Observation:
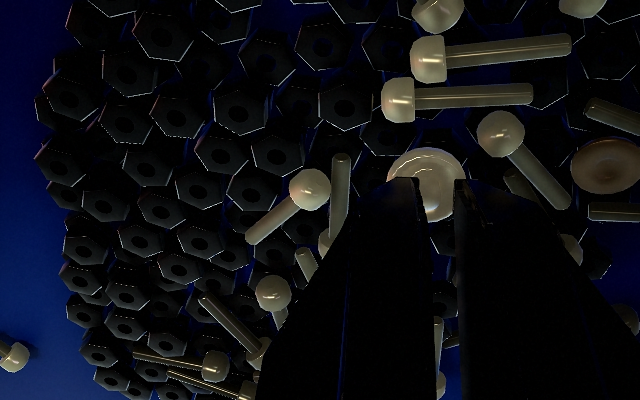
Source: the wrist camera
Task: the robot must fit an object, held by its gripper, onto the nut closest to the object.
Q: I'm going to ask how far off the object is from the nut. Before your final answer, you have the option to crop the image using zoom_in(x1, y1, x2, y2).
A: zoom_in(350, 80, 500, 230)
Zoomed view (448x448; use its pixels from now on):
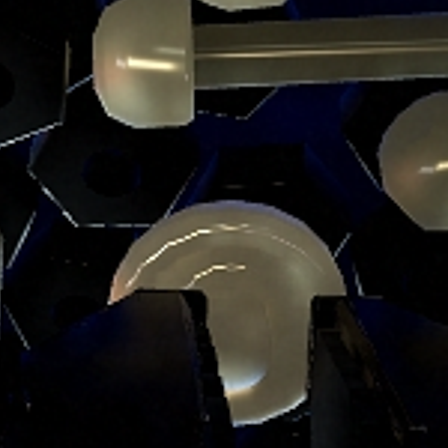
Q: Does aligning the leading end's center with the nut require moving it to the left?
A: no
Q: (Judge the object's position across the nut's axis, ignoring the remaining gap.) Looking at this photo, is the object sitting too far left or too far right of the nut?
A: It's sitting too far left.
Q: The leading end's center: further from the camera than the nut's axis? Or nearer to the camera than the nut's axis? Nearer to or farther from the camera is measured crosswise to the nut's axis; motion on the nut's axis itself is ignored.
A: further
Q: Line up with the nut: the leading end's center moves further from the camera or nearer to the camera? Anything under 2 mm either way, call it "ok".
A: ok
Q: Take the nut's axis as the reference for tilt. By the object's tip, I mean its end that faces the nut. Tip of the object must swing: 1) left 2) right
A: 2
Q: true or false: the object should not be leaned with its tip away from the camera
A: true
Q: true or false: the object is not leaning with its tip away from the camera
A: false
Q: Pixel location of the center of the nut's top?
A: (266, 241)
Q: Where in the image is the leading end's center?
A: (226, 308)
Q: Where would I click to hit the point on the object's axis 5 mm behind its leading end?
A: (232, 354)
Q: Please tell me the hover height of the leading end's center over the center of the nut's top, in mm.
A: 5
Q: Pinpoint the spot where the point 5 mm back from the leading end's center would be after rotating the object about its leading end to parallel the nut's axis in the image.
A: (222, 376)
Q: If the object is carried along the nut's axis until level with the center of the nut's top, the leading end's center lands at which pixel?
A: (229, 250)
